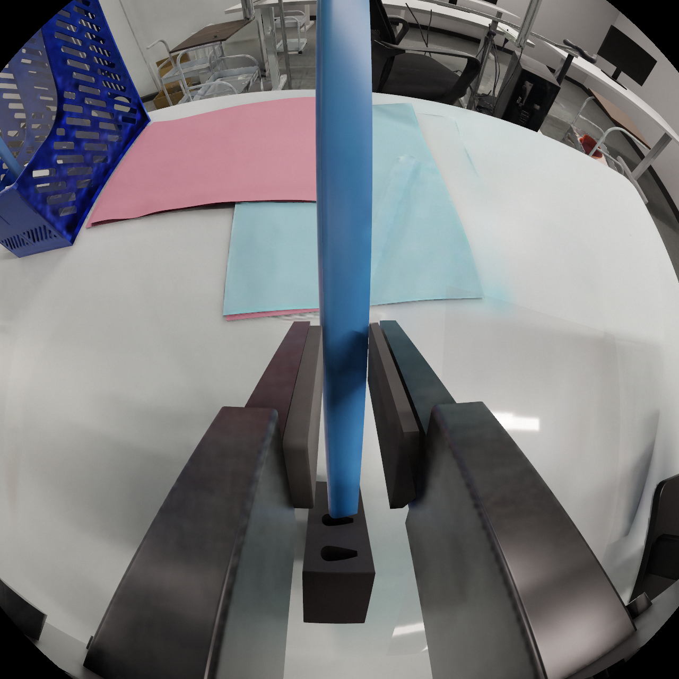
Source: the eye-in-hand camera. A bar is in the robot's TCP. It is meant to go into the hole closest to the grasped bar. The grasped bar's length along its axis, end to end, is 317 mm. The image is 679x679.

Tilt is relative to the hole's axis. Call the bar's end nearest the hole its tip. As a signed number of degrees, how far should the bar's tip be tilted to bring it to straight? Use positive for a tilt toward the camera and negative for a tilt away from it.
+22°
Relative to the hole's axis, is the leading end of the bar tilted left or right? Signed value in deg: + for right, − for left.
2
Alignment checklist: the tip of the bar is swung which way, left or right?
right
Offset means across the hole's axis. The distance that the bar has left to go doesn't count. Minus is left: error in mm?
2.2 mm
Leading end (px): (343, 511)
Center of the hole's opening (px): (337, 520)
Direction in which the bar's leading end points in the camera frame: [0.00, 0.89, 0.45]
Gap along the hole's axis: 6.9 mm
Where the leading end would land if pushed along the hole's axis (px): (342, 522)
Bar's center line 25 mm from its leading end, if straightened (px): (346, 466)
